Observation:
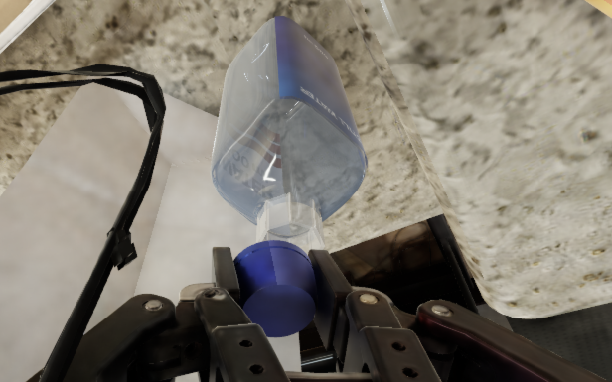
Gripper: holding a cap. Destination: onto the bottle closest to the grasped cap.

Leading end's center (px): [270, 272]
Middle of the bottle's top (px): [290, 246]
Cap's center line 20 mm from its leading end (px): [277, 309]
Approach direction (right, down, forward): [0.12, -0.66, 0.74]
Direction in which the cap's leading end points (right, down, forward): [0.00, -0.55, 0.84]

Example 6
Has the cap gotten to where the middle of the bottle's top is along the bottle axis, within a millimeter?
No
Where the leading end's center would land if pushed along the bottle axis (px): [270, 255]

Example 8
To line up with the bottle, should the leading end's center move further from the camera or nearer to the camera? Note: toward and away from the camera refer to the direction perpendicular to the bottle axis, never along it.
Nearer

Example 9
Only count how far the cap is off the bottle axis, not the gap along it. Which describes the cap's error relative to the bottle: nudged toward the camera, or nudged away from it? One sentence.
It's nudged away from the camera.

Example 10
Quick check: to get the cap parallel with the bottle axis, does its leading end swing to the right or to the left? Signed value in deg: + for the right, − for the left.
8

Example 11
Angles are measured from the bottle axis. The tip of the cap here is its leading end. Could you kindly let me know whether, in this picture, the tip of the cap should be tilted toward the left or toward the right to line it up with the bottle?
The tip should be tilted toward the right.

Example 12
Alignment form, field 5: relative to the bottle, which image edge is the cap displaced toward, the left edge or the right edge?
Left edge

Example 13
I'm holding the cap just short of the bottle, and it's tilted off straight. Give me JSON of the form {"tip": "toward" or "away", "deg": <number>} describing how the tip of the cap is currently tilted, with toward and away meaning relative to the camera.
{"tip": "away", "deg": 8}

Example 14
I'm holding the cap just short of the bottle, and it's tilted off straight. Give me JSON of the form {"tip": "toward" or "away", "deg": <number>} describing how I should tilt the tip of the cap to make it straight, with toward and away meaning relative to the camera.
{"tip": "toward", "deg": 8}
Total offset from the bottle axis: 9.3 mm
